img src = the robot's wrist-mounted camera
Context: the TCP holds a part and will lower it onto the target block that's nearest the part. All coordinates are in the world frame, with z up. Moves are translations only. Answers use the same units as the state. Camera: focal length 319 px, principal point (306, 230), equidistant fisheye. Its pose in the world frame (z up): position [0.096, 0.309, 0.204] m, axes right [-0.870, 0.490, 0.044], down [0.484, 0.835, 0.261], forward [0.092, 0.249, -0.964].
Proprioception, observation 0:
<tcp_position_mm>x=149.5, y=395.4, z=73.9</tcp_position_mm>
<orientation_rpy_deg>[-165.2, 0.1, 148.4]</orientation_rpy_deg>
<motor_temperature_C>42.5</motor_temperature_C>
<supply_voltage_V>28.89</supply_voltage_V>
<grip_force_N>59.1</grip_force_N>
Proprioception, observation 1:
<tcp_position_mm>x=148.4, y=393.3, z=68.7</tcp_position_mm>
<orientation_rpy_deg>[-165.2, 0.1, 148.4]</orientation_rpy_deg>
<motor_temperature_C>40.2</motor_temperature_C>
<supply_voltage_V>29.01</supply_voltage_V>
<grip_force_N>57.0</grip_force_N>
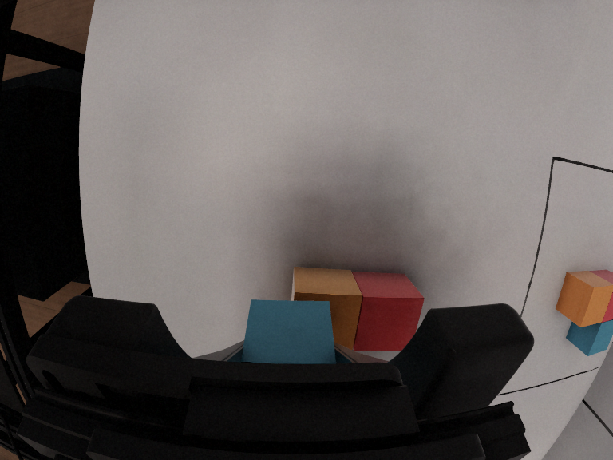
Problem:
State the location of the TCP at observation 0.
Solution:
x=149.5, y=395.4, z=73.9
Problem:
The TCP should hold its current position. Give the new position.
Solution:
x=148.4, y=393.3, z=68.7
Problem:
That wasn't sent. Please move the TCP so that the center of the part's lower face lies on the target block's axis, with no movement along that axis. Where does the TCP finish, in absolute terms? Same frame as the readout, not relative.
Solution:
x=134.1, y=410.2, z=68.7
